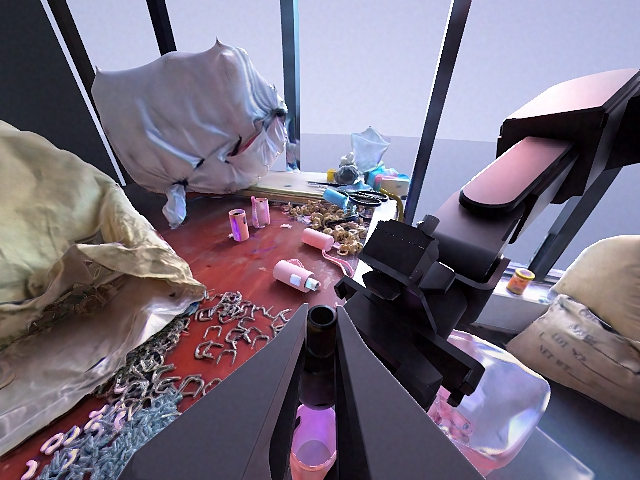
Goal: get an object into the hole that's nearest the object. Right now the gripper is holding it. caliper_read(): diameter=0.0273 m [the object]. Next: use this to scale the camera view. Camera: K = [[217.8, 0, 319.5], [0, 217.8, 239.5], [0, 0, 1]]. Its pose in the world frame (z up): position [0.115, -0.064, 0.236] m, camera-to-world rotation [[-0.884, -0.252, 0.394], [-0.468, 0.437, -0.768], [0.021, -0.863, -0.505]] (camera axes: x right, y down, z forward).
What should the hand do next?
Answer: Tilt the object's back end 3° toward the viewer, pivoting on its bottom. Move the object 2 mm to the left and 13 mm toward the viewer. Then push it straight in.

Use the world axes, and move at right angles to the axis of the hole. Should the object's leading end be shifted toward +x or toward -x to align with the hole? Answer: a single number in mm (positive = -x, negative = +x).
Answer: 4

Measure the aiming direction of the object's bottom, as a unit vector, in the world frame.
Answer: [-0.02, 0.04, -1.00]

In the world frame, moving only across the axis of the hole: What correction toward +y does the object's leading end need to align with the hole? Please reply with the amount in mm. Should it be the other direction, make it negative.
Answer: 13

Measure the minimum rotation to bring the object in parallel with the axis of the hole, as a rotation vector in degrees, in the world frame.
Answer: [-2, -1, 0]

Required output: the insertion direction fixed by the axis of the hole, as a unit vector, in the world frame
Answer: [0.00, 0.00, -1.00]
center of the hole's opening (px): (314, 431)
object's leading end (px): (318, 383)
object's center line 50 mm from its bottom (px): (321, 319)
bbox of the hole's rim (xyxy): [289, 403, 338, 465]
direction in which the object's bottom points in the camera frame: [-0.03, 0.88, 0.47]
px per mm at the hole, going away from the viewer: 2.2
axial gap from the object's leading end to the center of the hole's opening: 25 mm
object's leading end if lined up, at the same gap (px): (314, 411)
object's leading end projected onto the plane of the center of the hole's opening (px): (318, 404)
